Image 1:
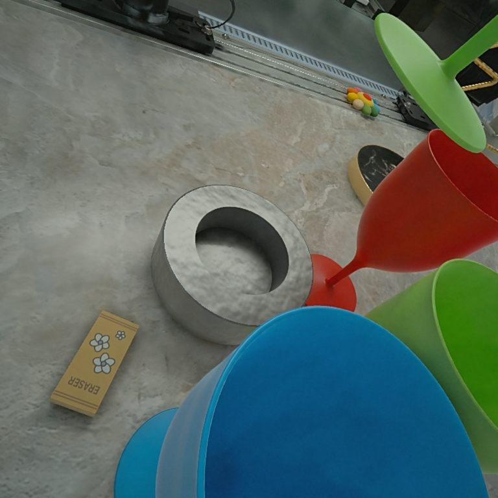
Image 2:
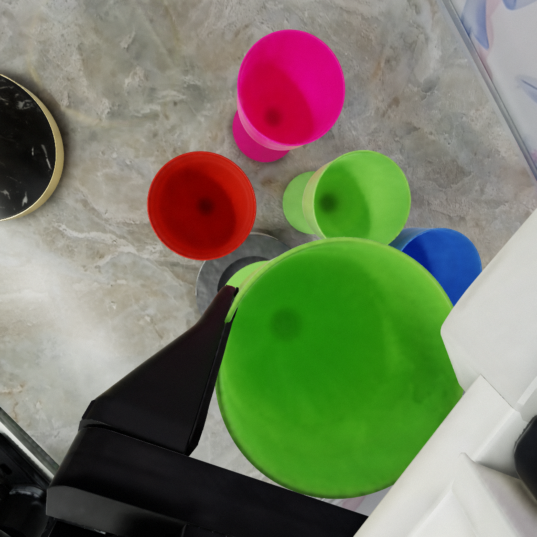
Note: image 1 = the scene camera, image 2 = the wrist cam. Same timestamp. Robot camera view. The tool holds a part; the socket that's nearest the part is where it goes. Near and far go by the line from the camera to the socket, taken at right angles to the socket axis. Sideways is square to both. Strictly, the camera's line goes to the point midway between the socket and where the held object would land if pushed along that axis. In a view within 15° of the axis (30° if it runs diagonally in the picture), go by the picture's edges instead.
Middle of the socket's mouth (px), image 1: [244, 247]
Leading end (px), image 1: [430, 83]
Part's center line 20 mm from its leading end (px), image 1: [477, 45]
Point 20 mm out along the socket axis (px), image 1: [255, 233]
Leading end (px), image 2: [269, 312]
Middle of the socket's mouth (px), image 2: [253, 291]
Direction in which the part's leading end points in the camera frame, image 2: [-0.14, 0.00, 0.99]
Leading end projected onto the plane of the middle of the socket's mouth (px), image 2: [249, 274]
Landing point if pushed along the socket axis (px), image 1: [267, 258]

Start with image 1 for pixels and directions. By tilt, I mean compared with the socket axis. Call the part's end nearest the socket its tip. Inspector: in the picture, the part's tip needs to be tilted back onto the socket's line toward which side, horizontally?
Right

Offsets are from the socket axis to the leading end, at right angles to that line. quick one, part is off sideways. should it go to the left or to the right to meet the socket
to the left

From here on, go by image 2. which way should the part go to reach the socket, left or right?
right

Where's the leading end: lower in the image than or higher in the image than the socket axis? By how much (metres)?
Higher, 0.0202 m

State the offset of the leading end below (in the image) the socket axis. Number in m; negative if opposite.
-0.0202
